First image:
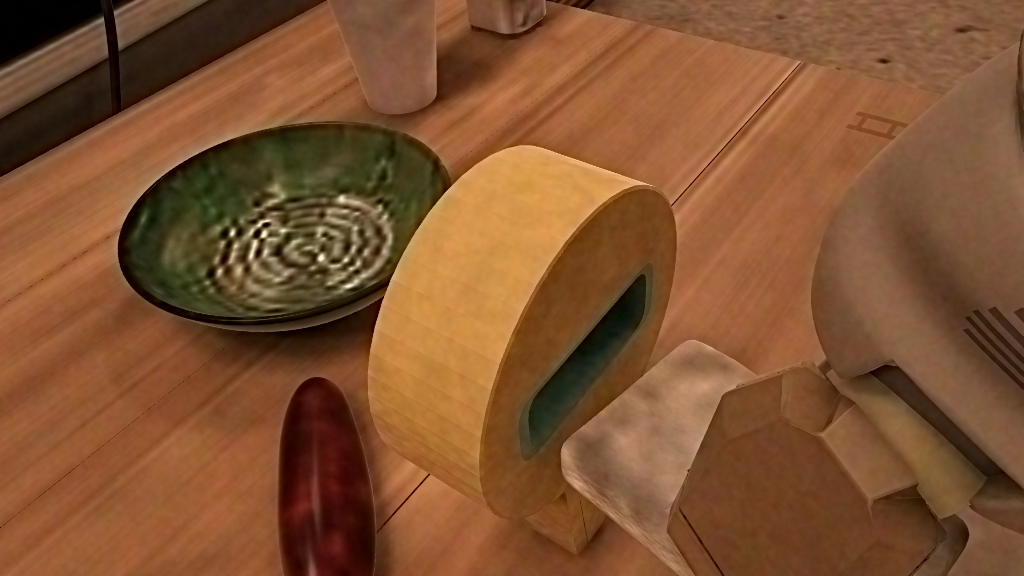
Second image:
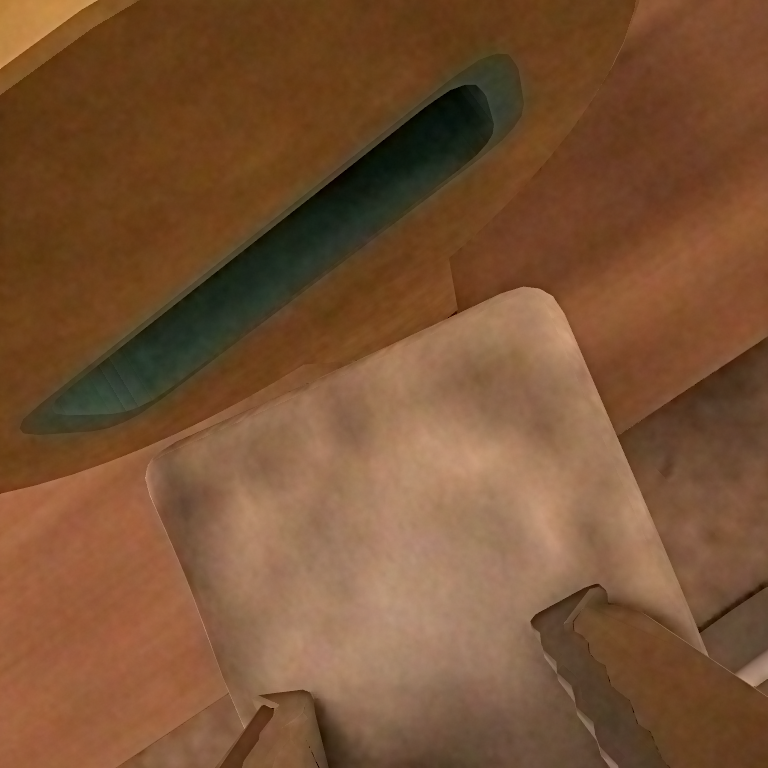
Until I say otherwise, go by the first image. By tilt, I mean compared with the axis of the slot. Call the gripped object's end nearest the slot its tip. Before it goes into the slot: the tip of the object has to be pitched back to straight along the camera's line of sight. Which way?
Toward the lens
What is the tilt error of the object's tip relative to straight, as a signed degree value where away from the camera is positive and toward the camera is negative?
+6°
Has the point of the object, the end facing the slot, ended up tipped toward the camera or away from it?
Away from it
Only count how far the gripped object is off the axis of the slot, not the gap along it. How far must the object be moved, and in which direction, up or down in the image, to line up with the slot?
8 mm up
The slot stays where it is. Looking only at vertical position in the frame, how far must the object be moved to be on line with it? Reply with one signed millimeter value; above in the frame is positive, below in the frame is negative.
+8 mm
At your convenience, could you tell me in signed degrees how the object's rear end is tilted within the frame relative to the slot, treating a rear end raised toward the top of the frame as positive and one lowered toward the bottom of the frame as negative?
-10°
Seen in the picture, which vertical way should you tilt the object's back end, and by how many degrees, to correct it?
Up, 10°
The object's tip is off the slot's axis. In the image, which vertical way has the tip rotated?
Up
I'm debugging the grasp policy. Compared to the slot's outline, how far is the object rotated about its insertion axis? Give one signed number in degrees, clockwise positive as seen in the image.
-2°
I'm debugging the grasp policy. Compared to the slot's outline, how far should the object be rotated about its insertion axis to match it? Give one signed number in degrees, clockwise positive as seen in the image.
2°
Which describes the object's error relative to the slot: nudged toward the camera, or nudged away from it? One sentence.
It's nudged away from the camera.
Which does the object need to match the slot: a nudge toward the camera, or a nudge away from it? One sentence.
It needs a nudge toward the camera.
